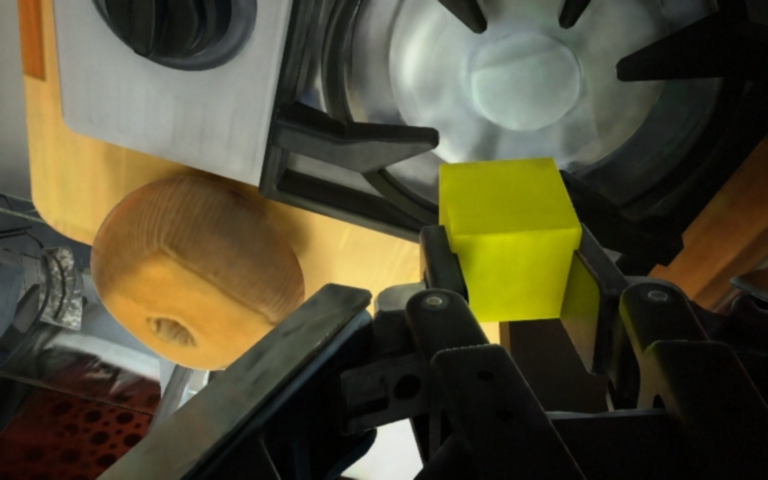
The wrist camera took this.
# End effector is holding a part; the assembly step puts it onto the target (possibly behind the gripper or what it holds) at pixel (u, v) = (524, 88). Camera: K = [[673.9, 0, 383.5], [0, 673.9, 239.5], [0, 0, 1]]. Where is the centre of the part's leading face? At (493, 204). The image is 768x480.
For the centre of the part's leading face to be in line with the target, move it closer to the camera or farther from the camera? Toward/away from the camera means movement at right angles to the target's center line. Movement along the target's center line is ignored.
Closer

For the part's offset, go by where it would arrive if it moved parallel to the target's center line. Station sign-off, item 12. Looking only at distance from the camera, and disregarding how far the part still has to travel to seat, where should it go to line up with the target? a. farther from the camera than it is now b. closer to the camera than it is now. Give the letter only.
b

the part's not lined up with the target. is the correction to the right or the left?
to the right

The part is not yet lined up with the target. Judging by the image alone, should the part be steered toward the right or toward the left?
Toward the right

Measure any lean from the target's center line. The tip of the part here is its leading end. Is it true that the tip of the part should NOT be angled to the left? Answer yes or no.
yes

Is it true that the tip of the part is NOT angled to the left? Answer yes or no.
no

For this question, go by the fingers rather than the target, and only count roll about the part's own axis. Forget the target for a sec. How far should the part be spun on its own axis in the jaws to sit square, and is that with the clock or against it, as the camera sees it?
2 degrees with the clock

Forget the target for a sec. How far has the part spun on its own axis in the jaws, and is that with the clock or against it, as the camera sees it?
2 degrees against the clock

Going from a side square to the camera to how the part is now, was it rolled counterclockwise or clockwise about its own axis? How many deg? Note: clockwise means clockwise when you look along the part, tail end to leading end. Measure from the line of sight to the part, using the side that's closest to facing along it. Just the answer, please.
Clockwise, 14°

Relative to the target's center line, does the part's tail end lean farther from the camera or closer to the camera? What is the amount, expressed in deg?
Closer, 1°

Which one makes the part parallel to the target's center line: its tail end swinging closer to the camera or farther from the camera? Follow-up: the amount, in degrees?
Farther, 1°

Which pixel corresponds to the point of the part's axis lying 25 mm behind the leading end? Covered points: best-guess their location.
(509, 268)

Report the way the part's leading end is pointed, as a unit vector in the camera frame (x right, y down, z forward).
[-0.04, -0.66, 0.75]

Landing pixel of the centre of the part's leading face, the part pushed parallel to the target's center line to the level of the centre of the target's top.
(494, 138)
